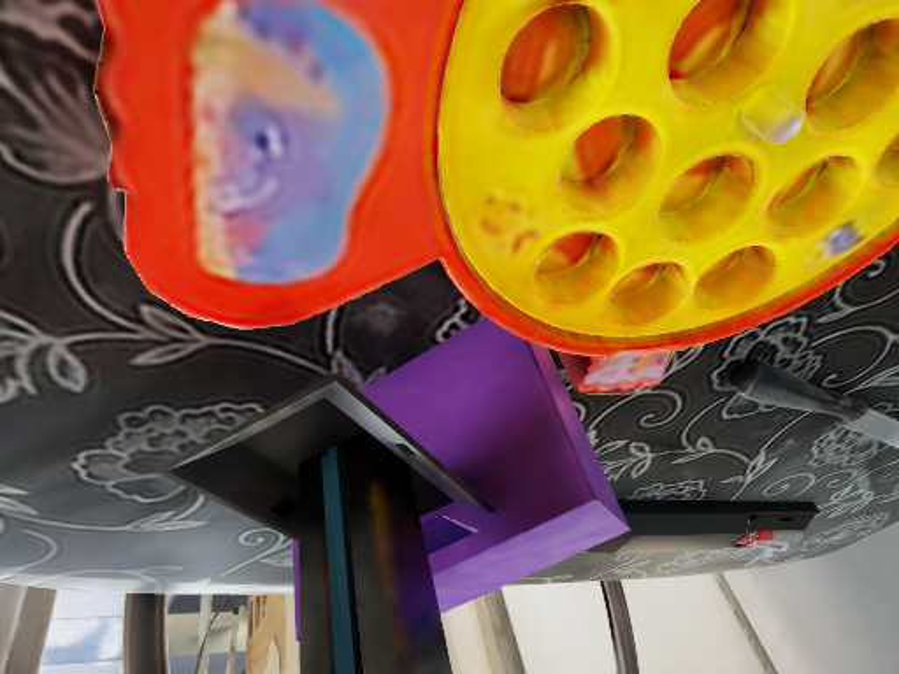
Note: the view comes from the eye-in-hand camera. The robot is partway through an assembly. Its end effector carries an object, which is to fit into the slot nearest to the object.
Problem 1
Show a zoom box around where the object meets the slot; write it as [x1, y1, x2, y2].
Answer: [130, 214, 590, 674]
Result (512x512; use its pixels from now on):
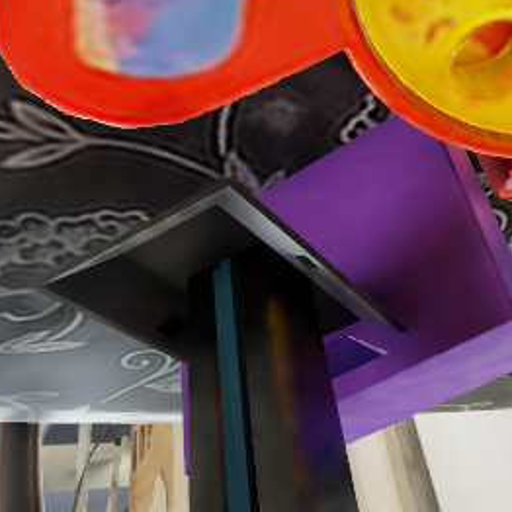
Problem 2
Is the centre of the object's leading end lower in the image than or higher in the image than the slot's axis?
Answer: higher
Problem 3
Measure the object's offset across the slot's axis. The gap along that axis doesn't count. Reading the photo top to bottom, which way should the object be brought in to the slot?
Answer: Toward the bottom
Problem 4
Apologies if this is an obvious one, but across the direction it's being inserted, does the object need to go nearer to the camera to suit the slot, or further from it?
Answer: further
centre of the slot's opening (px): [310, 370]
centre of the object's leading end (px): [326, 348]
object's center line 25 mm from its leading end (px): [267, 309]
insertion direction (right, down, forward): [0.51, 0.50, 0.70]
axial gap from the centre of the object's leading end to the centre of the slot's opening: 1.6 mm
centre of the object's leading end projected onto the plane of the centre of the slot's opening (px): [330, 350]
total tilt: 5°
